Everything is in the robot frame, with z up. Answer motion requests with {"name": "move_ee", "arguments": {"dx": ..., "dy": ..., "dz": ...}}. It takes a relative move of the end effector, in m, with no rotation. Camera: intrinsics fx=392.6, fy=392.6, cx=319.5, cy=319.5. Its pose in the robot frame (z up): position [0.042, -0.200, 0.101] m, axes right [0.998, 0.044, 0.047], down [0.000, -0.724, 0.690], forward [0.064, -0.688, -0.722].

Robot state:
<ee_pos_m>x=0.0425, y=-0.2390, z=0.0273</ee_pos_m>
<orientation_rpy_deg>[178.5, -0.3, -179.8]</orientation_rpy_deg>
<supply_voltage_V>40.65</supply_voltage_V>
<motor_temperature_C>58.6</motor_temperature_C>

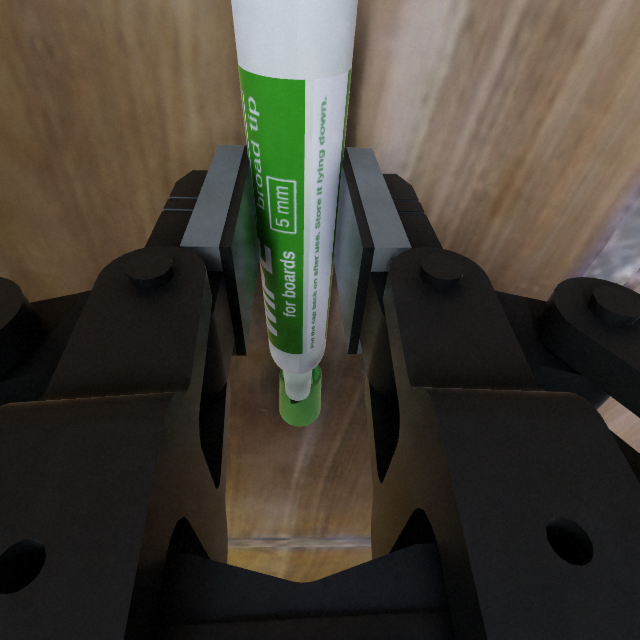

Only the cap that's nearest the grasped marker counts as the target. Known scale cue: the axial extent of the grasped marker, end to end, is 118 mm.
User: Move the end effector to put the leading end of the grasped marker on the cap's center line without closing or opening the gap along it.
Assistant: {"name": "move_ee", "arguments": {"dx": 0.0020, "dy": 0.0001, "dz": -0.0145}}
